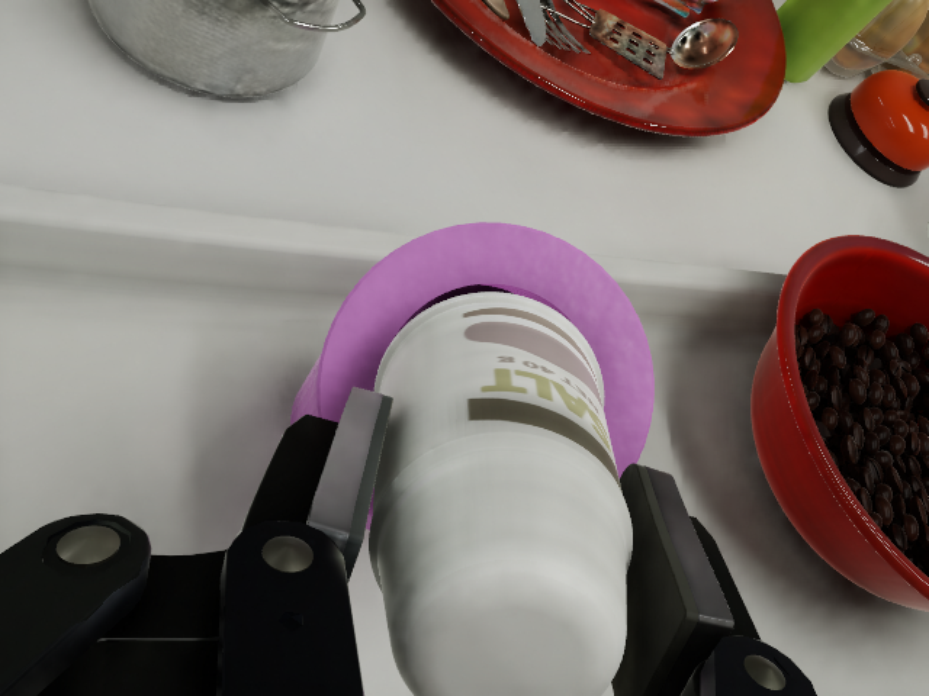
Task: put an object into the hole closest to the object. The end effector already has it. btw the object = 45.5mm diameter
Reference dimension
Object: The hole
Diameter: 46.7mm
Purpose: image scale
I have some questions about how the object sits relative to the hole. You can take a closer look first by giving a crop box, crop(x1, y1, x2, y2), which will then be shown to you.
crop(290, 146, 840, 696)
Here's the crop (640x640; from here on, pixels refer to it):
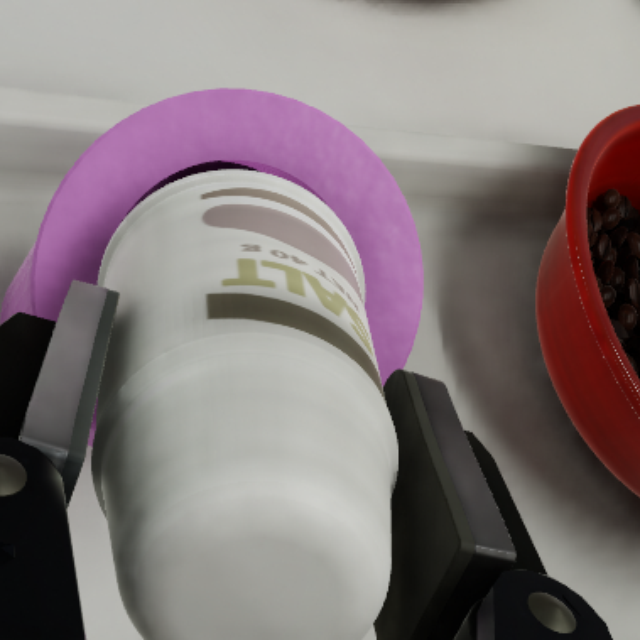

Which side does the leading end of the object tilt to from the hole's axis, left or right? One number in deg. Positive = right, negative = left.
4

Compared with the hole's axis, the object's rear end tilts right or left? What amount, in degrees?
Left, 4°

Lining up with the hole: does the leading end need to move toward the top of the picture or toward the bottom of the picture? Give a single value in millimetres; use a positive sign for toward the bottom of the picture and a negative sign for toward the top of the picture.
0.1

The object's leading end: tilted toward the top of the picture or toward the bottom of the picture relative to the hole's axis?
Up

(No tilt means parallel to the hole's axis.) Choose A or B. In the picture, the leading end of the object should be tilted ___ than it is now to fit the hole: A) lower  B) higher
A

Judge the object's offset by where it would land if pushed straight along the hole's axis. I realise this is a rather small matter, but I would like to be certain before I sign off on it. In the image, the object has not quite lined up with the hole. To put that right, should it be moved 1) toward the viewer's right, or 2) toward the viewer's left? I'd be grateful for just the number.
1

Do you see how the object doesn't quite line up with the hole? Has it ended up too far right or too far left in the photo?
It's ended up too far left.
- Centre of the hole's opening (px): [231, 288]
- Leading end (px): [230, 295]
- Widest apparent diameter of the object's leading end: 264 px
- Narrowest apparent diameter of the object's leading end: 239 px
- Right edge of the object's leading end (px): [362, 297]
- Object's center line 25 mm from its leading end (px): [236, 368]
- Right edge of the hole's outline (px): [356, 286]

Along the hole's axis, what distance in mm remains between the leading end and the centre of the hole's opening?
Unclear from nearly end-on: roughly 7 to 25 mm. A side view would help.
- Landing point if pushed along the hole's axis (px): [224, 287]
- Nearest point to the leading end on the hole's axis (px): [237, 295]
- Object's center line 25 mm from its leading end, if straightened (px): [250, 319]
